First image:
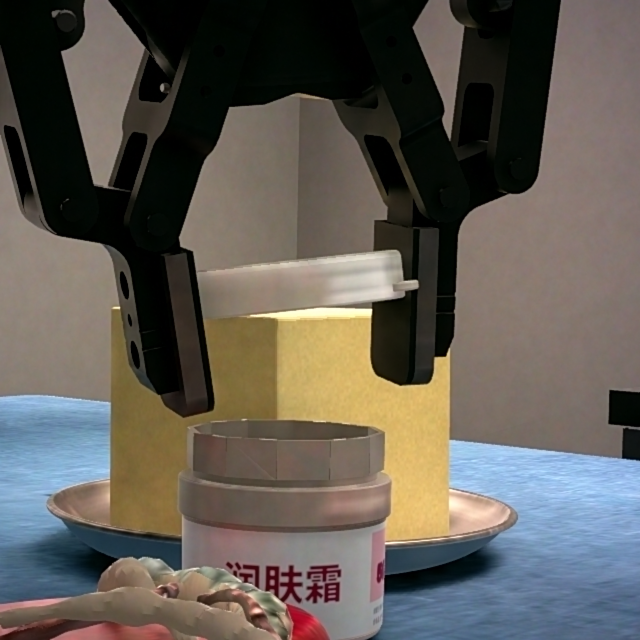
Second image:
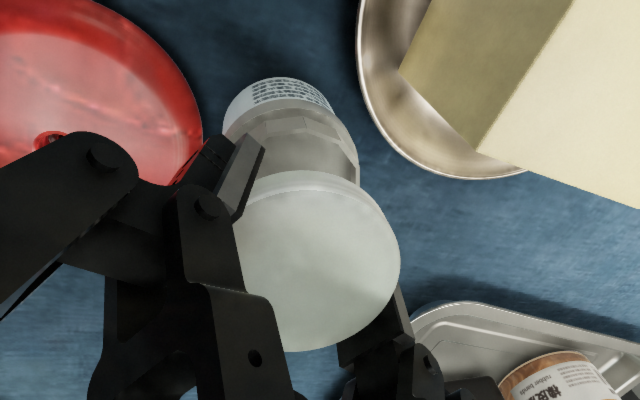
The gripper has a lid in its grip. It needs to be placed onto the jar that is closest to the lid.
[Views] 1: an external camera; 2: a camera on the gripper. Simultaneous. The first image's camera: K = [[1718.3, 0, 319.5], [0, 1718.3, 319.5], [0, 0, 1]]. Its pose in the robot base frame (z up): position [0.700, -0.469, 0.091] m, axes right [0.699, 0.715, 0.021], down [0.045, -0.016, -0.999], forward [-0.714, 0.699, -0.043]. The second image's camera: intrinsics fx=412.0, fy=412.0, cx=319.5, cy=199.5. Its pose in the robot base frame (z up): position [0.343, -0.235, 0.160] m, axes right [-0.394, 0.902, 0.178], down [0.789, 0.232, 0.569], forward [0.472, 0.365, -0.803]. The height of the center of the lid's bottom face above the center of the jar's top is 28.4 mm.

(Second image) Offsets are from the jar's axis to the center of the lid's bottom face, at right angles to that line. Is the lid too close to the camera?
No.
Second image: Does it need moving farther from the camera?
No.
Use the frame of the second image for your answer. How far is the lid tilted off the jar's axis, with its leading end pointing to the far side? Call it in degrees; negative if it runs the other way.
7
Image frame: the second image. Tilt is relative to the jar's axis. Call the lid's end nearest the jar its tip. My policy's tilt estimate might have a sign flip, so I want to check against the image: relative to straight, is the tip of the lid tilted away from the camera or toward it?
The tip is tilted away from the camera.
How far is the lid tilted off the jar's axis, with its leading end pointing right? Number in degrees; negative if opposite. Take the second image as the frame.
1
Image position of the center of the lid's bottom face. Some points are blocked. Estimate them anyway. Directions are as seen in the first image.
(292,308)
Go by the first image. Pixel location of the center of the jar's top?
(285,429)
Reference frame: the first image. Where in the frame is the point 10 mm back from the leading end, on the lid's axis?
(288,265)
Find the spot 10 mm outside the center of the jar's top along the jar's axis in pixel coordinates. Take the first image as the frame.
(286,386)
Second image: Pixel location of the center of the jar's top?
(293,191)
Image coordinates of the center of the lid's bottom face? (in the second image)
(298,255)
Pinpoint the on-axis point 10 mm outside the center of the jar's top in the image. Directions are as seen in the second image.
(298,209)
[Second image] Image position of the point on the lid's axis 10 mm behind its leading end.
(302,278)
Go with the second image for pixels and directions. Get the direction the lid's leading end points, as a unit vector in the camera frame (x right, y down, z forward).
[-0.14, -0.47, 0.87]
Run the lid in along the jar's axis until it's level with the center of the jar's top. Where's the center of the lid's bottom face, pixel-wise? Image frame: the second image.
(286,198)
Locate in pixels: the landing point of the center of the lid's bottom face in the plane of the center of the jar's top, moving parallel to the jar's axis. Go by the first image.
(290,430)
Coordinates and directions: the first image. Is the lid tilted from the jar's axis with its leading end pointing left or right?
Right
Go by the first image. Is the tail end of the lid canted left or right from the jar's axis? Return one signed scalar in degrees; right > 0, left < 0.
-7
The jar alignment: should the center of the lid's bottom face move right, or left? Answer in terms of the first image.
Left
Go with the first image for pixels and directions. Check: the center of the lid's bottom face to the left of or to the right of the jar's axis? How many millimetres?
Right, 1 mm
